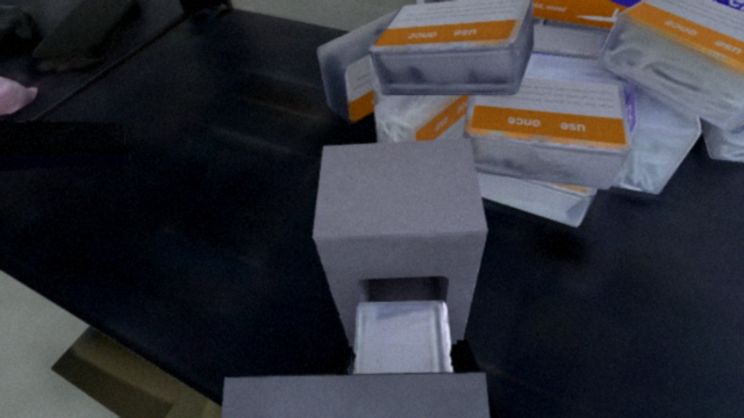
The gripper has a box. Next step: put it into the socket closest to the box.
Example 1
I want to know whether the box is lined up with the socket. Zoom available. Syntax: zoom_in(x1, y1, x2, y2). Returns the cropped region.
zoom_in(290, 218, 490, 418)
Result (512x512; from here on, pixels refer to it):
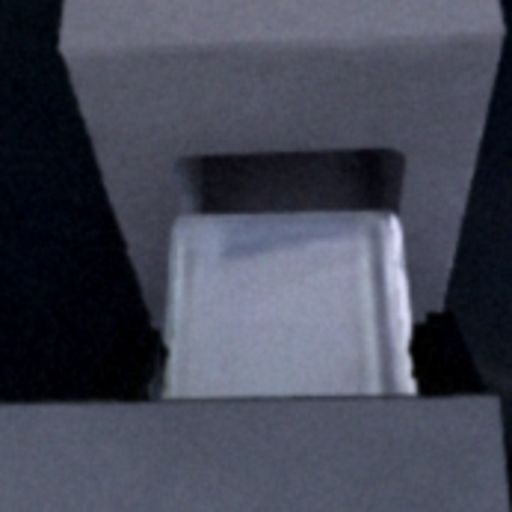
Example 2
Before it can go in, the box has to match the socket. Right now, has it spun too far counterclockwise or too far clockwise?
counterclockwise
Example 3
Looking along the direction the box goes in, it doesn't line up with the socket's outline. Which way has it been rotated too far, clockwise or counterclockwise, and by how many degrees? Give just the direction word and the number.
counterclockwise 2
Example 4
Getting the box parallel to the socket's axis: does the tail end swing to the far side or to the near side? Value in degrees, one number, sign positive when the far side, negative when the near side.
3
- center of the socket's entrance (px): [290, 235]
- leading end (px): [292, 284]
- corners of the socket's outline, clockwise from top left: [167, 154], [407, 147], [388, 299], [201, 303]
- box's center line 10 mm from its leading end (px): [294, 342]
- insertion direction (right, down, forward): [0.01, -0.79, 0.62]
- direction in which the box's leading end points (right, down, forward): [0.02, -0.75, 0.66]
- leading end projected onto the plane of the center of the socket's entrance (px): [290, 230]
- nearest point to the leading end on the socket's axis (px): [292, 289]
